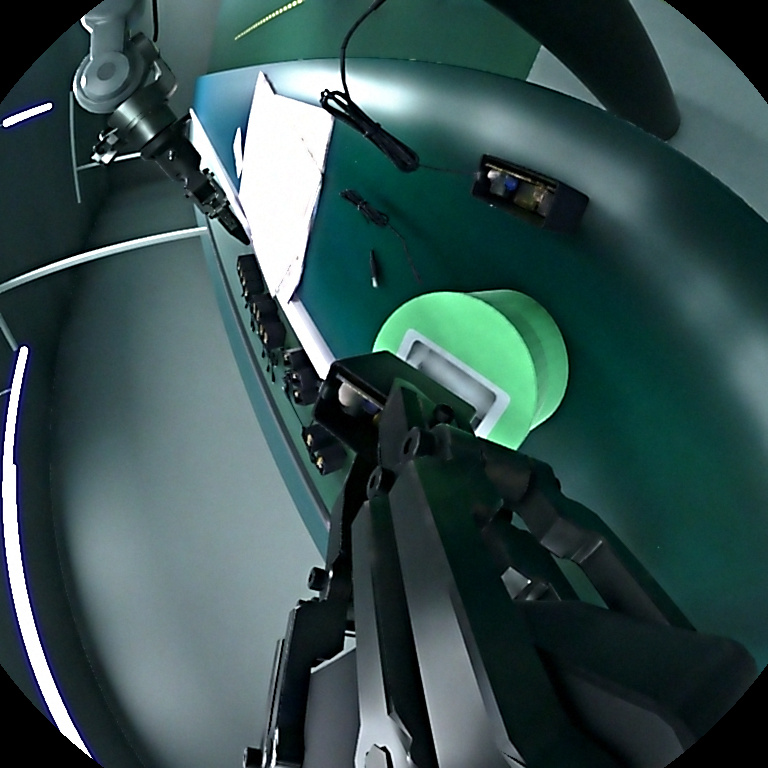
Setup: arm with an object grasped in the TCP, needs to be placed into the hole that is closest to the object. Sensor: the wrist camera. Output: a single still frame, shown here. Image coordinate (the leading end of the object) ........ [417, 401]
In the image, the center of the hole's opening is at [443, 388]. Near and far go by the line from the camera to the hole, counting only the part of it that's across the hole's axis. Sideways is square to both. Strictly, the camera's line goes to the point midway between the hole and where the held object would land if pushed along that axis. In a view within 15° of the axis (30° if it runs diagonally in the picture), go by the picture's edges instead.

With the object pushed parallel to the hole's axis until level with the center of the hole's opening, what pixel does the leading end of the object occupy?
[443, 388]
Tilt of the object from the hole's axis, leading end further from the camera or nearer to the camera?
further
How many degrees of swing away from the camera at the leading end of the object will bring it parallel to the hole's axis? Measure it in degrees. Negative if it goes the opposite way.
-10.3
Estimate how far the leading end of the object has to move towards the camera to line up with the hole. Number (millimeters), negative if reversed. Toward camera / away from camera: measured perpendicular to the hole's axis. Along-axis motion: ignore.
0
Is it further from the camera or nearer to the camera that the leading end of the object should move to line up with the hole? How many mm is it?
0 mm
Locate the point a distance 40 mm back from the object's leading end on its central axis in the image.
[373, 428]
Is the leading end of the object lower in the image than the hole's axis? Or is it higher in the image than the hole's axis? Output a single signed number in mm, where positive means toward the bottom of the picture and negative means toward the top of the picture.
0
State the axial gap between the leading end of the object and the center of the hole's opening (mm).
26 mm
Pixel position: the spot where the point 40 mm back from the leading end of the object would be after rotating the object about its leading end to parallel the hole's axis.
[357, 431]
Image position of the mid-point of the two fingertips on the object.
[387, 408]
